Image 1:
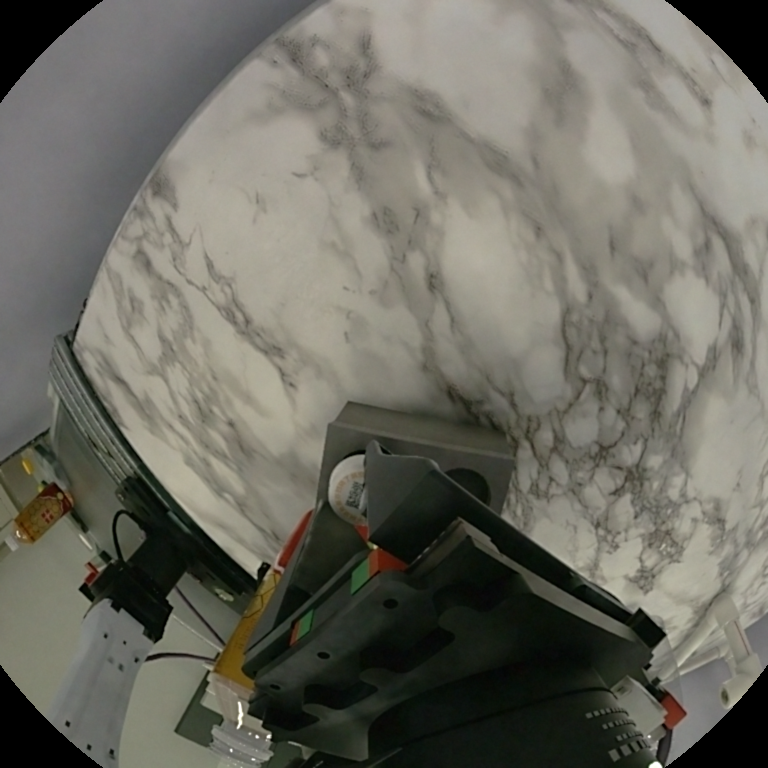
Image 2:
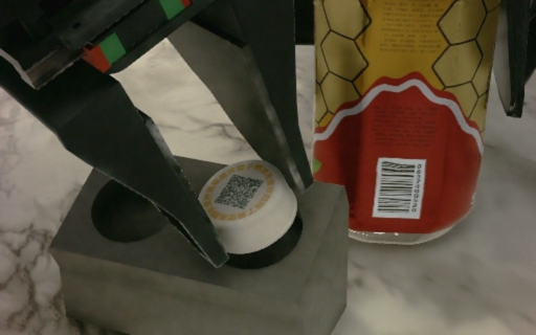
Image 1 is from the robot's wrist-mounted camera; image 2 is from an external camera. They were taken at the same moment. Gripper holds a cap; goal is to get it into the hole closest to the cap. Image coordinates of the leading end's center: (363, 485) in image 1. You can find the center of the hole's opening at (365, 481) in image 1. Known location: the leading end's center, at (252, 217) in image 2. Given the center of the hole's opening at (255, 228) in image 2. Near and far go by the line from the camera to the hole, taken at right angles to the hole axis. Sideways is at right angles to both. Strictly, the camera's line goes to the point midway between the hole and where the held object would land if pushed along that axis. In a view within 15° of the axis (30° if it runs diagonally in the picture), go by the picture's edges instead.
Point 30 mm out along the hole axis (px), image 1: (352, 503)
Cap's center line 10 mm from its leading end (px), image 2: (241, 197)
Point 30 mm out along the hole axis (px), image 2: (235, 173)
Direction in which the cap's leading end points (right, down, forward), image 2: [0.34, 0.68, 0.66]
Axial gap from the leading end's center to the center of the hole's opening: 6.1 mm
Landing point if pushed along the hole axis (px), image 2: (256, 227)
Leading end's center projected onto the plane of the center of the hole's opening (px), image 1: (365, 482)
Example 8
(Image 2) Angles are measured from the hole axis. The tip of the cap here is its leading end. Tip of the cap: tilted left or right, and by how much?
Right by 6°
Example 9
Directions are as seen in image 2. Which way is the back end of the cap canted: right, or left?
It's canted left.
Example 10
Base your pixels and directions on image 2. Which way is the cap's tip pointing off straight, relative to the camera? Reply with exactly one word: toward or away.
toward
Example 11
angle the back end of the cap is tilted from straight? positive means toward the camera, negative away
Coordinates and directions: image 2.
-9°
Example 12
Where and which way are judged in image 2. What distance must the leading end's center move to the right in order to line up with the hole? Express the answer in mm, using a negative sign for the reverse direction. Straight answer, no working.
-0.4
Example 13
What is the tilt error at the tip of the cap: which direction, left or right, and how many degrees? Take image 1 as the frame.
Left, 11°
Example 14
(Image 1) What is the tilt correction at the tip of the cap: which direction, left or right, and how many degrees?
Right, 11°
